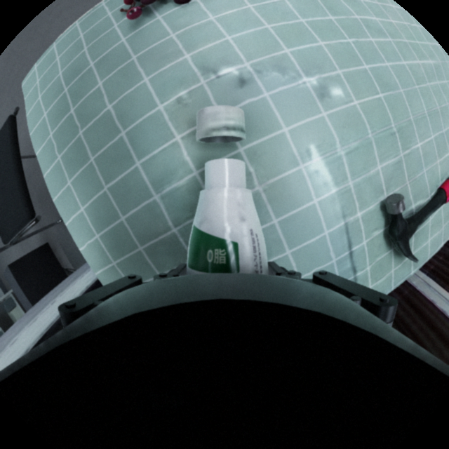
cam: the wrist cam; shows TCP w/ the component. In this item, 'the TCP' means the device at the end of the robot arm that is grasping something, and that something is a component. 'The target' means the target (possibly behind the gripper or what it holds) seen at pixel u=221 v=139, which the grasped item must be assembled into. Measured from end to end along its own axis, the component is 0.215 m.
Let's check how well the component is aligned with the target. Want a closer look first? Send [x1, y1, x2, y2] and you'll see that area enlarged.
[130, 70, 360, 300]
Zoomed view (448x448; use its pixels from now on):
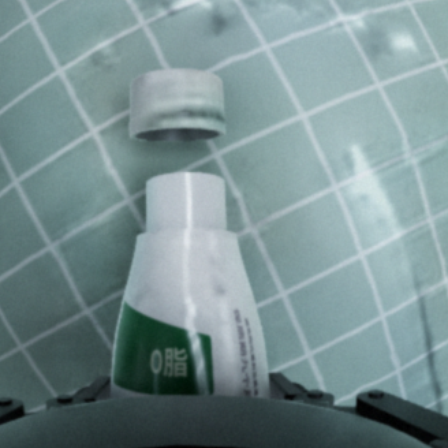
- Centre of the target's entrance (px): (177, 135)
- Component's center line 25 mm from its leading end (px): (186, 247)
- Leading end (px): (185, 183)
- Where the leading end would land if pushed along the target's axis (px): (184, 133)
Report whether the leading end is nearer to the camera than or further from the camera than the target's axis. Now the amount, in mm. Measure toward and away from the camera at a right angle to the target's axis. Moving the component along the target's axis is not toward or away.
Can't tell exactly from this view: somewhere between 14.0 mm nearer and 2.0 mm further. I'd look again from closer, or from another side.
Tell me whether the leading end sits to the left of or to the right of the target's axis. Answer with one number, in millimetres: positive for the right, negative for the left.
+2.6
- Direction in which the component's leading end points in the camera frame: [-0.02, -1.00, -0.05]
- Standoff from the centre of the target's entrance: 19.5 mm
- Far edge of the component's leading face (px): (185, 192)
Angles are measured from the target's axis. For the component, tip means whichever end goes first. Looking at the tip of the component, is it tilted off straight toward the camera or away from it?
Away
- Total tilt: 14°
